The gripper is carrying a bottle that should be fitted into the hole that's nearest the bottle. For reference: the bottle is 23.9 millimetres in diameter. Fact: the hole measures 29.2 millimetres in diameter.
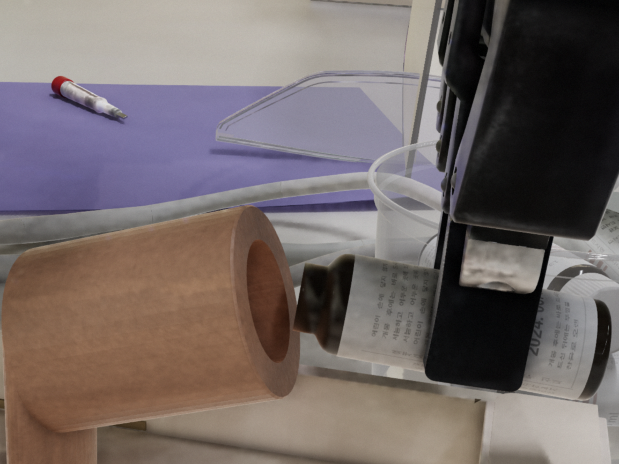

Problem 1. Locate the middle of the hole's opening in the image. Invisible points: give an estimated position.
(269, 300)

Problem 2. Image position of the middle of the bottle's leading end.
(298, 296)

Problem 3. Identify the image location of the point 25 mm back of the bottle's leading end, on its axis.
(405, 316)

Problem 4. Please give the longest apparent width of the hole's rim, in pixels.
125

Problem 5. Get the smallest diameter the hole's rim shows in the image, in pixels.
38

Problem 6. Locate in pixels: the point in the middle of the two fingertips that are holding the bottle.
(466, 356)

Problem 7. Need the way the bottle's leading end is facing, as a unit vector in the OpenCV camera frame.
[-0.98, -0.18, 0.01]

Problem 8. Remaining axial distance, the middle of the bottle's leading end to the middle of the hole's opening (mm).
7.6 mm

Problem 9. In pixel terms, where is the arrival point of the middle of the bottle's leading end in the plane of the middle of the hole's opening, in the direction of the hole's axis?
(267, 301)

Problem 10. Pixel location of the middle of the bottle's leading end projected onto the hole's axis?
(300, 295)

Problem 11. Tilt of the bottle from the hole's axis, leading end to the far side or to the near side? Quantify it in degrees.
16 degrees to the near side

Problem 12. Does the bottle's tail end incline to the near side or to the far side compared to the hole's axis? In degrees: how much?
16 degrees to the far side

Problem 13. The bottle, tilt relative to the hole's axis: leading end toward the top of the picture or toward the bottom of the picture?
up
